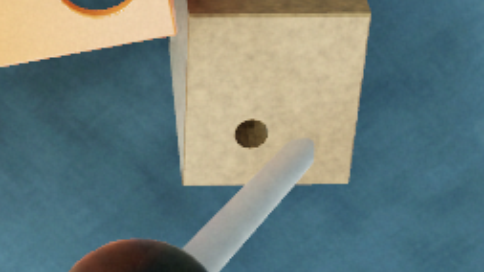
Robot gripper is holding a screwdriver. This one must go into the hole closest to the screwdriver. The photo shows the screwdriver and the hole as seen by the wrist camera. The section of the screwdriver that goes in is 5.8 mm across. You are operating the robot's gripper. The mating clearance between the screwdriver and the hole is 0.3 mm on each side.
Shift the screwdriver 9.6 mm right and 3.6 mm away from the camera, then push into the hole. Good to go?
No. That move goes the wrong way. Swing the screwdriver's tail end 17° right and 22° away from the camera, pivoting on its leading end. Move the screwdriver 9.6 mm left and 3.6 mm away from the camera. Then slide it straight in.
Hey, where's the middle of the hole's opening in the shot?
(251, 134)
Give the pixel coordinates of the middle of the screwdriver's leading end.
(307, 145)
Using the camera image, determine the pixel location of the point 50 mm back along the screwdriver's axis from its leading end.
(226, 232)
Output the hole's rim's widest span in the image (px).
34 px
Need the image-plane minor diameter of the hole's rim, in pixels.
29 px
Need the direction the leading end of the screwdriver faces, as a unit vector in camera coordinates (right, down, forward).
[0.34, -0.38, 0.86]
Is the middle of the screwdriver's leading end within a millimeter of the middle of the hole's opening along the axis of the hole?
No
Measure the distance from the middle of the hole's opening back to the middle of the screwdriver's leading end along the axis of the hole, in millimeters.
13.3 mm
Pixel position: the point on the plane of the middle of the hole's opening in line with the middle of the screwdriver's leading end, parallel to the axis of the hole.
(298, 106)
